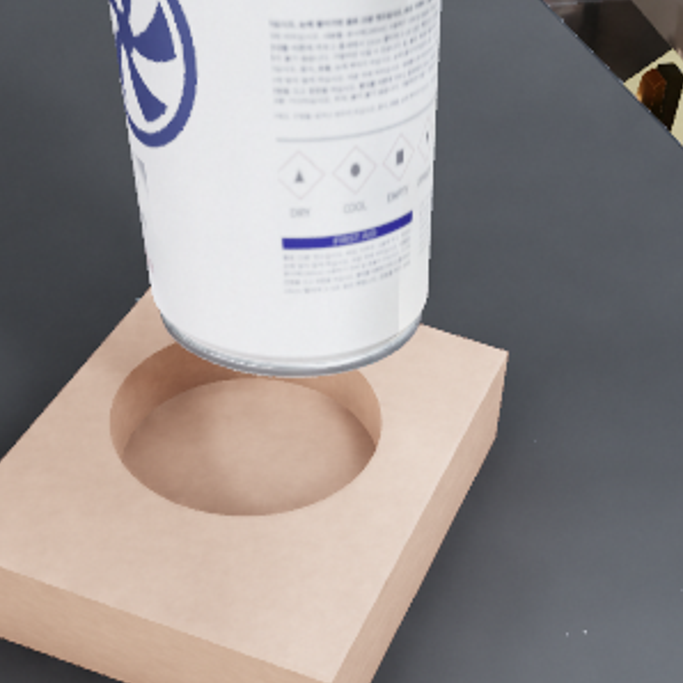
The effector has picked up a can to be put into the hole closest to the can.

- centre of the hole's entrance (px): (247, 416)
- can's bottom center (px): (292, 308)
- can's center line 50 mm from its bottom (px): (281, 64)
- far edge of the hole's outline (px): (243, 328)
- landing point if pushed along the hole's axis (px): (297, 408)
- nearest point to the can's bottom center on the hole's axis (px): (238, 316)
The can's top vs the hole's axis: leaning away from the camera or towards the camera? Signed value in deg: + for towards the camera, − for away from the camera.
-9
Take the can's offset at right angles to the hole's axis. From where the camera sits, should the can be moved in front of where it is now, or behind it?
in front
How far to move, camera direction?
2.6 mm toward the camera.
